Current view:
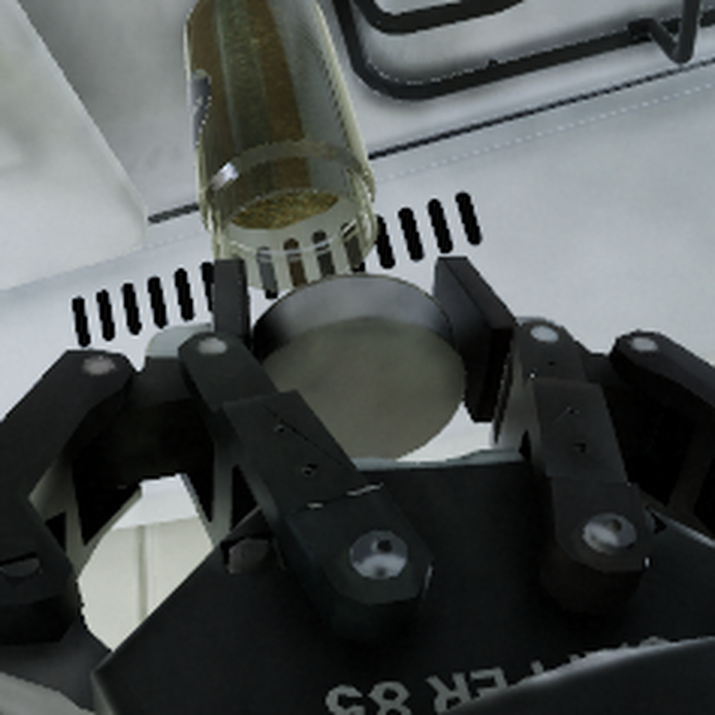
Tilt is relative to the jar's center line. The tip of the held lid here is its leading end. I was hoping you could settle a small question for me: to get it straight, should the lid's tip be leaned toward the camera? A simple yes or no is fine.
Yes
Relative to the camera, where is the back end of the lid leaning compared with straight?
Toward the camera
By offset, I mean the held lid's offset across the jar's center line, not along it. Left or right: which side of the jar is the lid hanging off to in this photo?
right
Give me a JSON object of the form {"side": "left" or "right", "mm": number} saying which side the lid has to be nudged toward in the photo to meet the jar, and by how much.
{"side": "left", "mm": 7.3}
